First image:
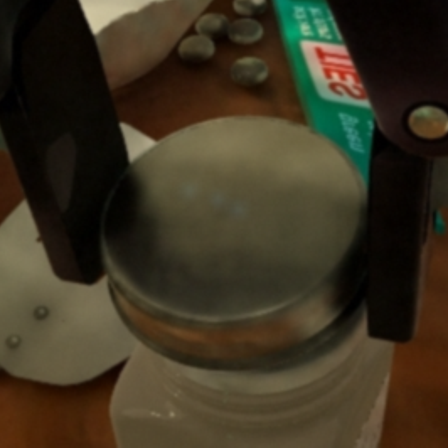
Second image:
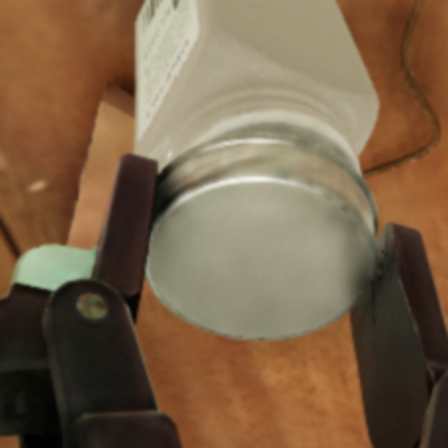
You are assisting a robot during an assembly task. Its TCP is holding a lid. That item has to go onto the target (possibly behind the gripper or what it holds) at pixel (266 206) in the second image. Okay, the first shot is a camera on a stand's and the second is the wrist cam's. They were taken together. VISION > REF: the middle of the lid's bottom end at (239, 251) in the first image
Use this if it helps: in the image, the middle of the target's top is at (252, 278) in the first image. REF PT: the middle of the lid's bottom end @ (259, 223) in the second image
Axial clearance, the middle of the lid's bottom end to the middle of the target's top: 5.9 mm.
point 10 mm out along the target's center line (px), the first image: (250, 235)
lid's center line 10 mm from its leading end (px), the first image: (230, 212)
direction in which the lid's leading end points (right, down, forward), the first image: [0.18, 0.70, 0.69]
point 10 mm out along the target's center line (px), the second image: (271, 238)
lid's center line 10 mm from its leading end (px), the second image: (258, 261)
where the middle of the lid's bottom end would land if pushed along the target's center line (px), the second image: (256, 205)
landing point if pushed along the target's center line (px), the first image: (240, 276)
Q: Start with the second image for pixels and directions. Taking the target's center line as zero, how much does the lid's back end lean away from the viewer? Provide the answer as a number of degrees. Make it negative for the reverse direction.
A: 6
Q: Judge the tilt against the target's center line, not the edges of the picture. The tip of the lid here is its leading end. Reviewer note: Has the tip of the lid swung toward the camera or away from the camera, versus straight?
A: The tip has swung 6° toward the camera.
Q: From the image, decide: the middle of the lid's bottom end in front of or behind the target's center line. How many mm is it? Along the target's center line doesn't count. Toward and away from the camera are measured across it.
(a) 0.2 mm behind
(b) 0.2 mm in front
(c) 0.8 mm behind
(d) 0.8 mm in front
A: d
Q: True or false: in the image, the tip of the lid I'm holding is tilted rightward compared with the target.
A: True
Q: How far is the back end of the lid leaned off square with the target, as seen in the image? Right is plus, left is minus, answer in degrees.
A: -7°
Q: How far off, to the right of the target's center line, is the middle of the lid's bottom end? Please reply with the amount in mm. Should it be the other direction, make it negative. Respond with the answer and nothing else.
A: -1.8
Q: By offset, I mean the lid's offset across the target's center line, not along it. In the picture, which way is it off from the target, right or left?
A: left
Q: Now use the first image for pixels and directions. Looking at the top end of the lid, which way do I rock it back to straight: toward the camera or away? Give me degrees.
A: Away from the camera, 7°
